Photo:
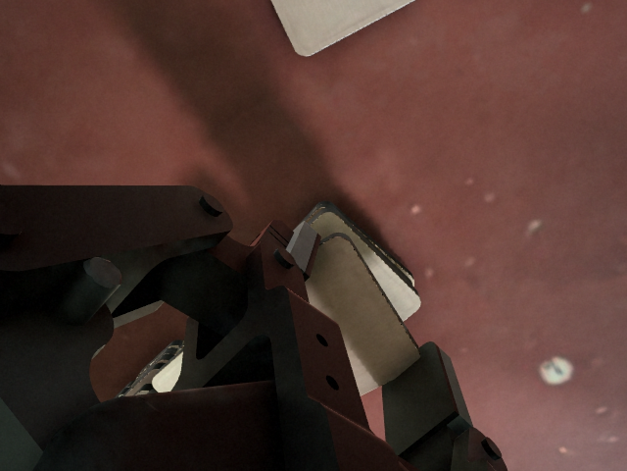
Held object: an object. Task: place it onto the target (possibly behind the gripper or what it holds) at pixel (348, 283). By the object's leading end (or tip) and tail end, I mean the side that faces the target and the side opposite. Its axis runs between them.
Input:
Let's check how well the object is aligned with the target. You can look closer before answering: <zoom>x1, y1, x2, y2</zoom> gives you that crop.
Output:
<zoom>240, 130, 520, 410</zoom>
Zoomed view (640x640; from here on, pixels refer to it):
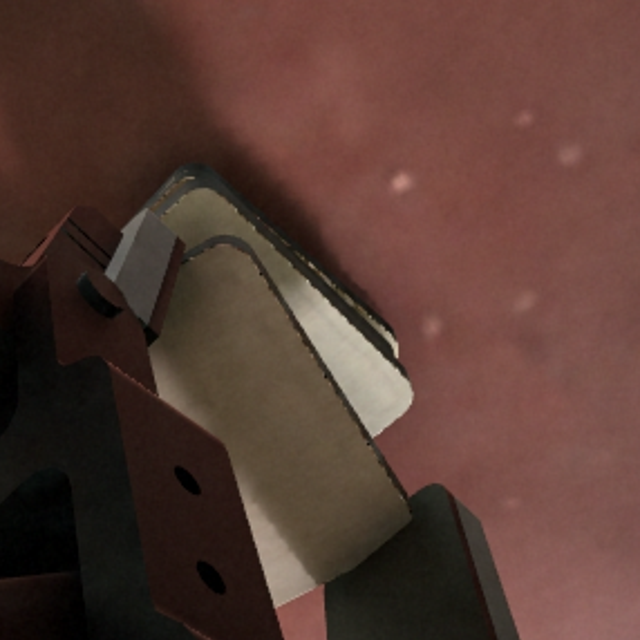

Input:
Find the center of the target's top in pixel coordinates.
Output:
(246, 350)

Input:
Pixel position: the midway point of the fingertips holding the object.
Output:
(257, 425)

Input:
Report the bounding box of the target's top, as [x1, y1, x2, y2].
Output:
[67, 174, 426, 509]

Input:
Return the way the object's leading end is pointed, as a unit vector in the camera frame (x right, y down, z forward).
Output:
[0.09, -0.27, 0.96]

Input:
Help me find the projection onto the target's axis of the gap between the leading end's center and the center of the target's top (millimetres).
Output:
22.3

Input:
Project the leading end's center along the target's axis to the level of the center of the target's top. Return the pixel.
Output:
(243, 354)

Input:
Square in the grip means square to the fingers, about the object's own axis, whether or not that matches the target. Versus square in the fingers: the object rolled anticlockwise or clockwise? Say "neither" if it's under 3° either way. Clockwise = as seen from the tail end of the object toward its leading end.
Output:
Clockwise

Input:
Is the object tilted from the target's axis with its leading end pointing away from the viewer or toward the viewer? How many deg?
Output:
3° away

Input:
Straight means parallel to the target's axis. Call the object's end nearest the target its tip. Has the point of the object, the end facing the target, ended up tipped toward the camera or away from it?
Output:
Away from it

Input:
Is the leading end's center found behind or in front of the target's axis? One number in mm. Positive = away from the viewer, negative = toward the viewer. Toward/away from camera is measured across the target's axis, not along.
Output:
0.8

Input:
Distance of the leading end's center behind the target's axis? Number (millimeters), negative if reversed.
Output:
0.8

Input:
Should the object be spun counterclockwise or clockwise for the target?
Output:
Counterclockwise
